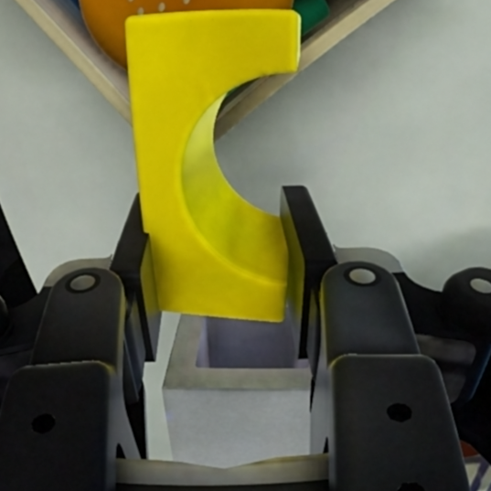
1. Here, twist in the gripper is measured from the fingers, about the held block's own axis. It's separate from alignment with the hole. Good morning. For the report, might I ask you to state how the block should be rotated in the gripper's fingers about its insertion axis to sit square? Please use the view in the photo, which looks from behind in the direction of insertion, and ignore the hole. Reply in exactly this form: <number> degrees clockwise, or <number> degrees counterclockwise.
11 degrees counterclockwise

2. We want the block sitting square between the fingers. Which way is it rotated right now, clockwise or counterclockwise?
Right now it's rotated clockwise, by 11°.

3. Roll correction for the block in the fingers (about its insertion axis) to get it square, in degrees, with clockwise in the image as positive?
-11°

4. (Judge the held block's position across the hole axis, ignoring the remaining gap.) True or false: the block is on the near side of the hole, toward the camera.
True

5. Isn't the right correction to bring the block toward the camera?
No

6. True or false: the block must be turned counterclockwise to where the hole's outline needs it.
True

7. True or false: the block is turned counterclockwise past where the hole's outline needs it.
False

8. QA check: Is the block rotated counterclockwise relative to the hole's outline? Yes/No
No

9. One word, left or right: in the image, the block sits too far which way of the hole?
left

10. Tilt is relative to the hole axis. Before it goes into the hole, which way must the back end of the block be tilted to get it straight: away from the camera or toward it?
The back end must be tilted 6° away from the camera.
